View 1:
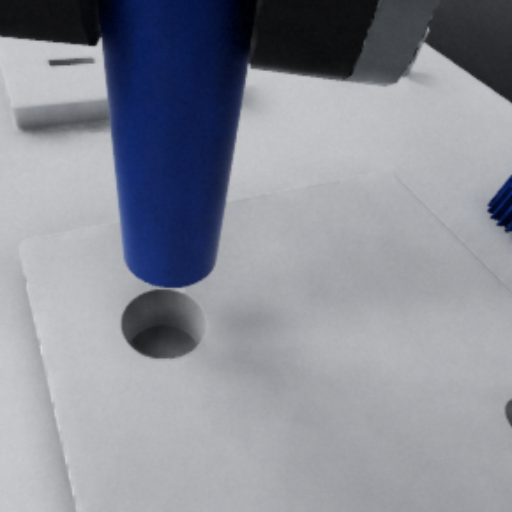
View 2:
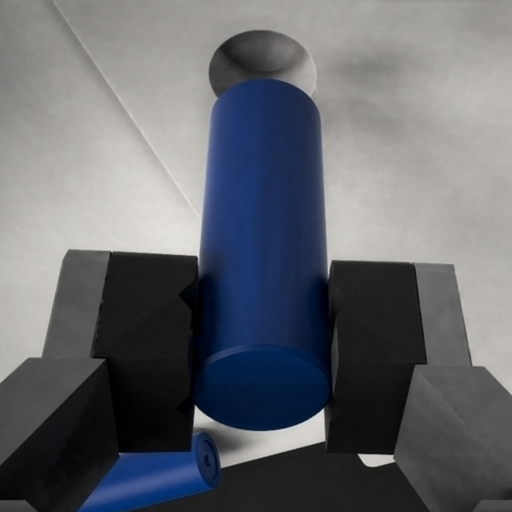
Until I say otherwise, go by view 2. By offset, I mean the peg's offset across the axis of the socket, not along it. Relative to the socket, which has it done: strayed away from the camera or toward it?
toward
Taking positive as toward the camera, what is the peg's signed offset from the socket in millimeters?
+3.3 mm
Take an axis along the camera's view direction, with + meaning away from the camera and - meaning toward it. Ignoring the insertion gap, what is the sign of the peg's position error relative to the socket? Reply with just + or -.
-
